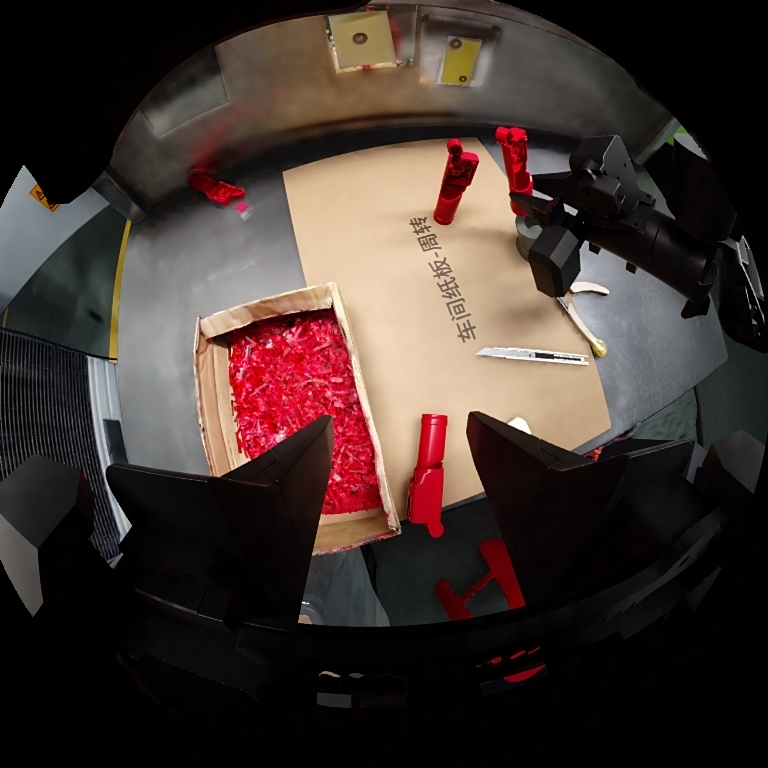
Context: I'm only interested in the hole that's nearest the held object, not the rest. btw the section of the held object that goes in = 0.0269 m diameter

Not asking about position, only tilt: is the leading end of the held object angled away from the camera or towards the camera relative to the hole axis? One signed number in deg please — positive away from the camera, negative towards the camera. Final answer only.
+1
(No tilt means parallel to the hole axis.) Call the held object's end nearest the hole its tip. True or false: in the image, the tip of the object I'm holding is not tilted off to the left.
False
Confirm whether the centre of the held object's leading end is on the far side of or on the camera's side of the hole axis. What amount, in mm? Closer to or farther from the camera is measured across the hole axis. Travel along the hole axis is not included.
Far side, 13.4 mm
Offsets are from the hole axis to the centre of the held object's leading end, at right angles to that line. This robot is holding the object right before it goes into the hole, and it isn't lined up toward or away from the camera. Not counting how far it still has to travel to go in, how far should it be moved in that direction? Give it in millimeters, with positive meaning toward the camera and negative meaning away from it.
+13.4 mm
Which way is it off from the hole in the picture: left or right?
Left
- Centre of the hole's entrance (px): [535, 221]
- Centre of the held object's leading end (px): [521, 208]
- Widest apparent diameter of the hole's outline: 24 px
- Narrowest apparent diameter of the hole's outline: 19 px
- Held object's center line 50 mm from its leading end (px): [520, 180]
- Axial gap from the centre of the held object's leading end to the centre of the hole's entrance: 10.9 mm
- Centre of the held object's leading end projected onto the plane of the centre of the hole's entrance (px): [522, 213]
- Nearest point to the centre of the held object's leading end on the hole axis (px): [535, 215]
